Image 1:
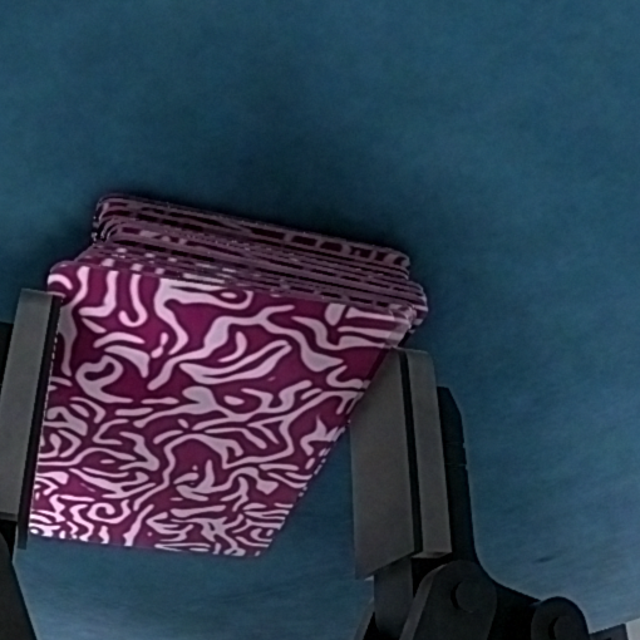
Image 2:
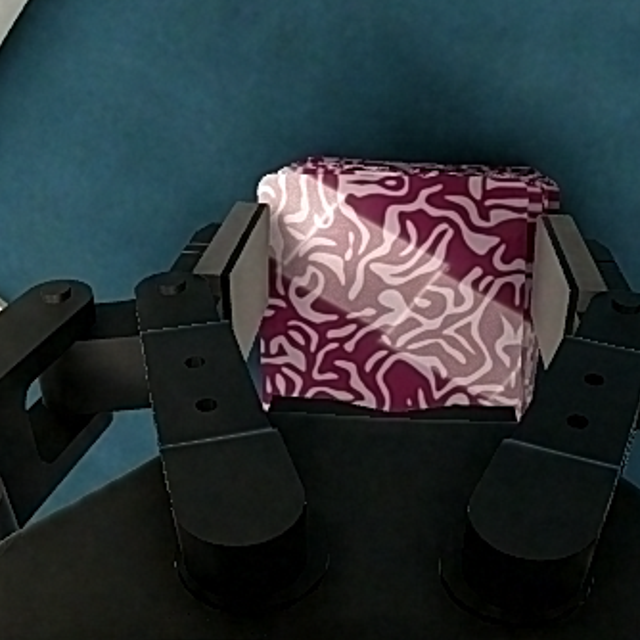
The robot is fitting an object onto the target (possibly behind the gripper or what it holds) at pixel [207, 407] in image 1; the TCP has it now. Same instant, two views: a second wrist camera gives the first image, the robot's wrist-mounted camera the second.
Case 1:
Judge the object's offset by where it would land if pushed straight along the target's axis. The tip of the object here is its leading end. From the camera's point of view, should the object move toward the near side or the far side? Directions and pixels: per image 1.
Toward the far side.
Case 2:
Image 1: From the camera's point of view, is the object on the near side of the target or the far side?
The near side.
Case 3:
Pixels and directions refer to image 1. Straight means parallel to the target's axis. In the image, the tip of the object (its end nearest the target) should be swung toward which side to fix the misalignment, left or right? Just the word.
right
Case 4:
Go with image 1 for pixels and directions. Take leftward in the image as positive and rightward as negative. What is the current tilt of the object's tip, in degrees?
2°
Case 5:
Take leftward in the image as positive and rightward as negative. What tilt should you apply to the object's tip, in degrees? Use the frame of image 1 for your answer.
-2°
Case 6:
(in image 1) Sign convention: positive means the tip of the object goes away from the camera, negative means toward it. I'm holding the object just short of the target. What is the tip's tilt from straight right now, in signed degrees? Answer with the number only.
6
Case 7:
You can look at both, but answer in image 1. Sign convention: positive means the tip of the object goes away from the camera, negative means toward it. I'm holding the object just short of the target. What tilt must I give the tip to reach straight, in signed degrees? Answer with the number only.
-6
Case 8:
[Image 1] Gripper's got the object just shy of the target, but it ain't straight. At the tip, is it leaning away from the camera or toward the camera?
Away
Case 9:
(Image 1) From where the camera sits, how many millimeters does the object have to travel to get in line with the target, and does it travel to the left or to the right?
2.6 mm, to the right
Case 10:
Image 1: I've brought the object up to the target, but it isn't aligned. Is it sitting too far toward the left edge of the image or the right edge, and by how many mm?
The left edge, 2.6 mm
